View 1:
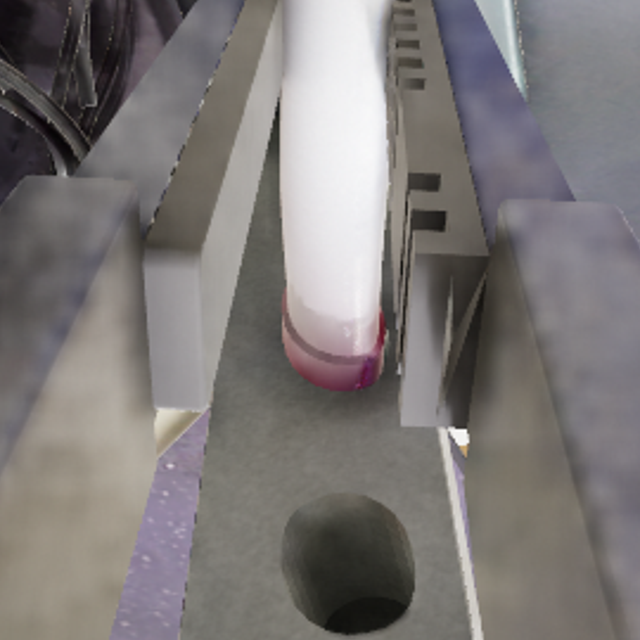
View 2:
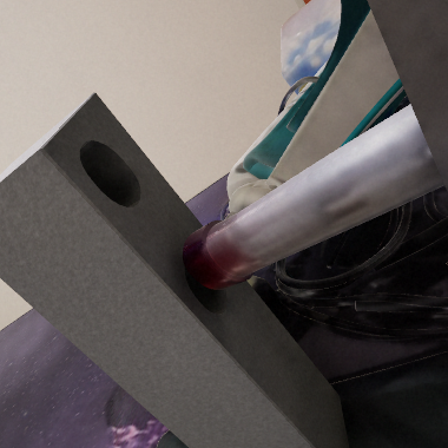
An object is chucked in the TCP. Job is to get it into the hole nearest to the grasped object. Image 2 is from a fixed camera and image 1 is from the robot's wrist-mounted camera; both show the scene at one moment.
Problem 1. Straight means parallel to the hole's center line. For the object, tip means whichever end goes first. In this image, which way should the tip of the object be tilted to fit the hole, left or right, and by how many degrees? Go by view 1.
Right, 11.4 degrees
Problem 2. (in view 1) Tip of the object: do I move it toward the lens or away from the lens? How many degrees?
Toward the lens, 12.1°
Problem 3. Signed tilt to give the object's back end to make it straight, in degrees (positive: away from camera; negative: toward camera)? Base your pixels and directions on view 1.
+12.1°
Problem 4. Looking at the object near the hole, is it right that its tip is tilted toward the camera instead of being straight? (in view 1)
No
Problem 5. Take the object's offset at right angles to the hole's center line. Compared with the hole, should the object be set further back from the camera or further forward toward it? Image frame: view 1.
Further back
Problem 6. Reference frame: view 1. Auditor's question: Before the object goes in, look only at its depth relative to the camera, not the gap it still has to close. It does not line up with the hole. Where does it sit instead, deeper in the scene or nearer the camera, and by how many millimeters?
Nearer the camera, 5.3 mm
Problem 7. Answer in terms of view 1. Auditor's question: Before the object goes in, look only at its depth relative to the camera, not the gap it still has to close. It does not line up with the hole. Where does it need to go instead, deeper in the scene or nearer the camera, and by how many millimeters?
Deeper in the scene, 5.3 mm
